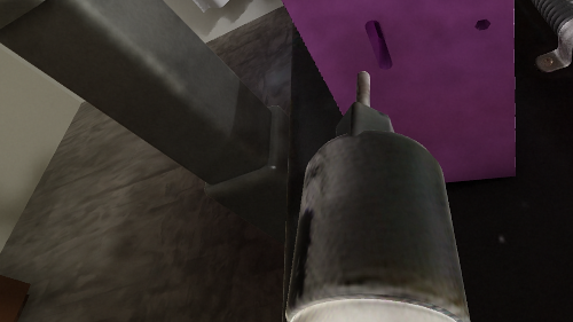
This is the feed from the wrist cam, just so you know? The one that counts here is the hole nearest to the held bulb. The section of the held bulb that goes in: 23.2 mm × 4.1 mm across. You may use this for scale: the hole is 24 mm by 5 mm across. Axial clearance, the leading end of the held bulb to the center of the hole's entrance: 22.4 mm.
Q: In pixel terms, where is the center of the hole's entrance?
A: (379, 46)
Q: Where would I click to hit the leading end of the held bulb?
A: (371, 97)
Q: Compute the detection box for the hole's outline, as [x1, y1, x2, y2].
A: [365, 20, 392, 69]
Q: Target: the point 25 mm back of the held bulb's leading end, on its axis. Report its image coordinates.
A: (373, 163)
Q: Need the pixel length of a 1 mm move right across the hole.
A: 2.9
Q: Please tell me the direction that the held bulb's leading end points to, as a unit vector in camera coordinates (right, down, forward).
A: [0.08, -0.63, 0.77]
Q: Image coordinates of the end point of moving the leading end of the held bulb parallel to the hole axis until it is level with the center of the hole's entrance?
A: (370, 47)
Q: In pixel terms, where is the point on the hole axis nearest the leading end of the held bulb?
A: (381, 96)
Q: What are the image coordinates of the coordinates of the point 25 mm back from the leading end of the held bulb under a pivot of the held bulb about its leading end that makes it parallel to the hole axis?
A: (372, 171)
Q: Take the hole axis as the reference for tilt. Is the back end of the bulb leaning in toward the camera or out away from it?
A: toward
